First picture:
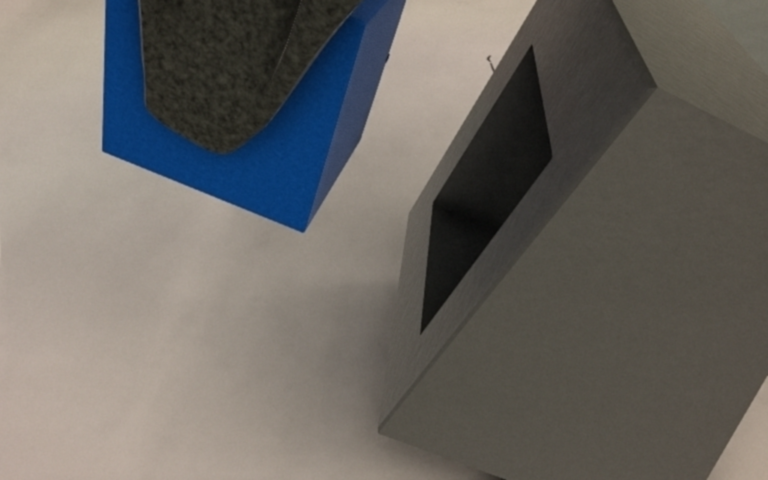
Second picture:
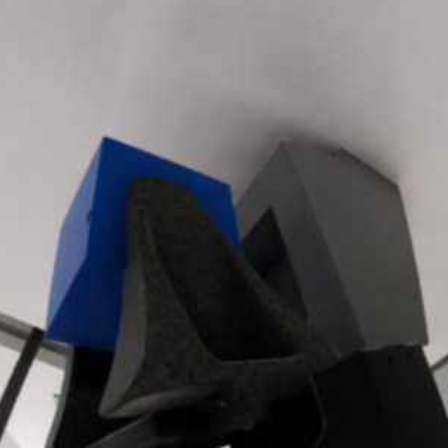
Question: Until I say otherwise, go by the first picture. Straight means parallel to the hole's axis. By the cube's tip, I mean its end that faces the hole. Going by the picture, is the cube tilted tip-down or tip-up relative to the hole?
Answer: tip-up

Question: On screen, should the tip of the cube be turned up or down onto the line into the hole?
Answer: down

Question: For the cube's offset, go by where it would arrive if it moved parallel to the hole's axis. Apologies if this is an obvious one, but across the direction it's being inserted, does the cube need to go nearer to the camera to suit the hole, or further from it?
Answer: nearer

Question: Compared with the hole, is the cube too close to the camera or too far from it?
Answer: Too far

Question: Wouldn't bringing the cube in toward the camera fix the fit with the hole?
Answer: Yes

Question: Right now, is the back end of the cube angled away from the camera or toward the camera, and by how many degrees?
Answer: Away from the camera, 10 degrees

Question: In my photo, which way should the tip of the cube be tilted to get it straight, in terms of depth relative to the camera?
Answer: Away from the camera

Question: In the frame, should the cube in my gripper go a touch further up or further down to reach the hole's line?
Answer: down

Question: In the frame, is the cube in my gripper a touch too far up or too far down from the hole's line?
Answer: up
